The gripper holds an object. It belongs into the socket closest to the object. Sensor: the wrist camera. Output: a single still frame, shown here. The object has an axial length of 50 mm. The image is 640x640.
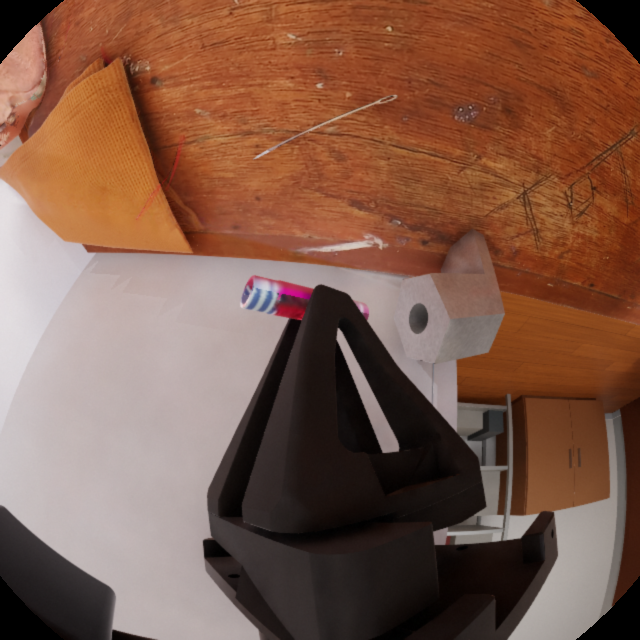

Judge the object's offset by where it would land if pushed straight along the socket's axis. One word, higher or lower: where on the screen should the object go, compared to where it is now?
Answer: lower
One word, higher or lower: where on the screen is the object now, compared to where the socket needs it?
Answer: higher
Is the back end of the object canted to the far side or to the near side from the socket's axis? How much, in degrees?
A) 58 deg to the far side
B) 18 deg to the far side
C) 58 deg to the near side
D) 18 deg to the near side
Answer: D
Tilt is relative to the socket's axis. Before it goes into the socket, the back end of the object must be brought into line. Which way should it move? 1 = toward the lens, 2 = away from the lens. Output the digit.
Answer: 2
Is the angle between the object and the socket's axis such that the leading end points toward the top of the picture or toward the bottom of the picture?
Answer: Down
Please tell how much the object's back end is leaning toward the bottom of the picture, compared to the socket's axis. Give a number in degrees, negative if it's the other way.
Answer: -12
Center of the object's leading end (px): (359, 315)
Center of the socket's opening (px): (418, 318)
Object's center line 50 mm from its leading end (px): (246, 291)
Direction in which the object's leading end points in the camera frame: [0.82, 0.16, 0.55]
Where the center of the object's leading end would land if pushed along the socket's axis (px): (416, 311)
